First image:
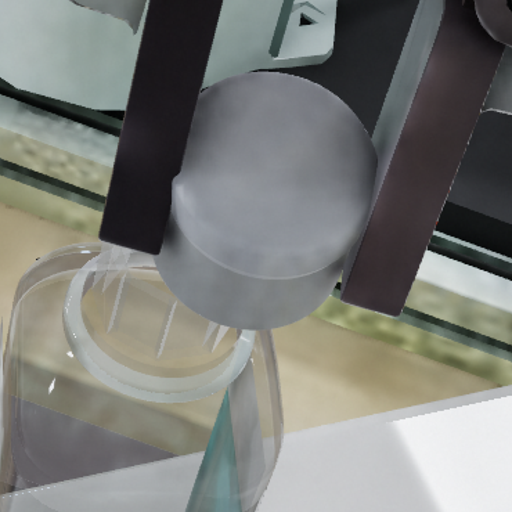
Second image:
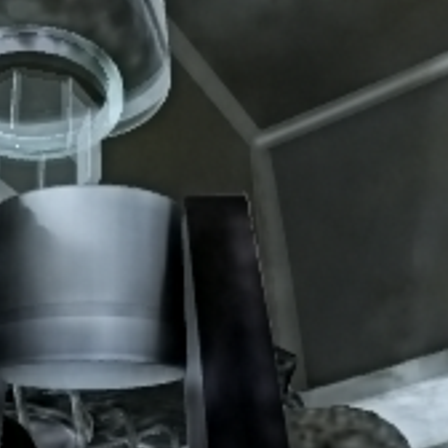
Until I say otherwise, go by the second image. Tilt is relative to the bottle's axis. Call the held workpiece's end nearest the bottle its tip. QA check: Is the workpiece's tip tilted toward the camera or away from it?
The tip is tilted 15° toward the camera.

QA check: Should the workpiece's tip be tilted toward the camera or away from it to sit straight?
The tip should be tilted 15° away from the camera.

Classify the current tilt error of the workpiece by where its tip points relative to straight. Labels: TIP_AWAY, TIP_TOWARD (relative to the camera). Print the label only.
TIP_TOWARD

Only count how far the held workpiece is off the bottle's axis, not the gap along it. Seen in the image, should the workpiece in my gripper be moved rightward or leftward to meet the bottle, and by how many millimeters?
Leftward, 7.4 mm

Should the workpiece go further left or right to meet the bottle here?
left
